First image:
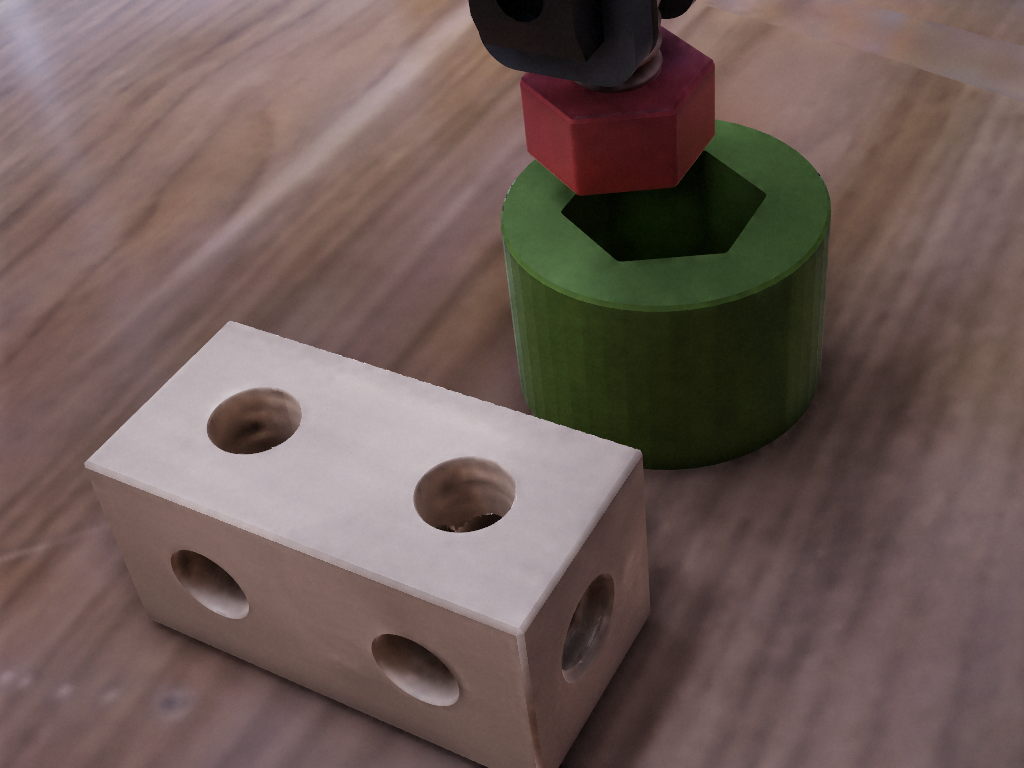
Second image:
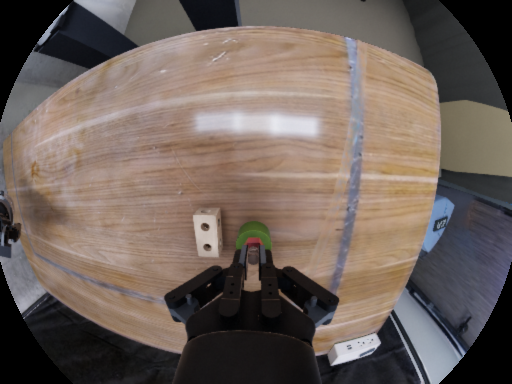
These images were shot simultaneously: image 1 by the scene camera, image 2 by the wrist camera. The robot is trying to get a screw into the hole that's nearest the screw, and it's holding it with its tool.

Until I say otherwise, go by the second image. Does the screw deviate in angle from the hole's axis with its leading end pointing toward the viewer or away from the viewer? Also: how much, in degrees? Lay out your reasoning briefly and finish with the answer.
If it were straight, the screw would be seen about 31° from end-on
It's seen about 31° from end-on
Its rear end leans 31 - 31 = 0°
Answer: 0°
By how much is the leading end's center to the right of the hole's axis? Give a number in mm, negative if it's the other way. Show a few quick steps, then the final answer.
Leading end at (253, 245), hole at (253, 246)
Gap along the axis ≈ 7.8 mm
Pushed straight in, it lands at (253, 242)
Its miss has a component of 0.1 px to the right
Scale that way ≈ 0.79 px/mm
Offset = 0.1 / 0.79 = 0.1 mm
Answer: 0.1
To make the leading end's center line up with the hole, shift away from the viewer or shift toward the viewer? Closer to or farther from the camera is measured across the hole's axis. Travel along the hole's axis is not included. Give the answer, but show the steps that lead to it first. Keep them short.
The second image: leading end at (253, 245), hole at (253, 246)
The first image: leading end at (620, 146), hole at (663, 203)
Let g be the gap along the axis, d the offset away from the second image's camera, and s the offset to the right in the second image
s ≈ 0.1 mm
In the second image it looks -1.4 mm out along the axis: 0.52 g + 0.86 d = -1.4
In the first image it looks 8.1 mm out along the axis: 0.82 g - 0.26 d + 0.52 s = 8.1
Solving: g = 7.8 mm, d = -6.3 mm
Answer: Away
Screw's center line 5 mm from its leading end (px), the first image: (619, 115)
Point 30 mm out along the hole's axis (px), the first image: (657, 8)
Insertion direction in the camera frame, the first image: [0.10, 0.74, 0.67]
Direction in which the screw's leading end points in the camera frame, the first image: [0.10, 0.73, 0.68]
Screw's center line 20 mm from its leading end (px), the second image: (253, 254)
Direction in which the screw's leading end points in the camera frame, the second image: [0.01, -0.25, 0.97]
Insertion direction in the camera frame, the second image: [0.00, -0.24, 0.97]
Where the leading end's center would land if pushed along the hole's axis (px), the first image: (623, 192)
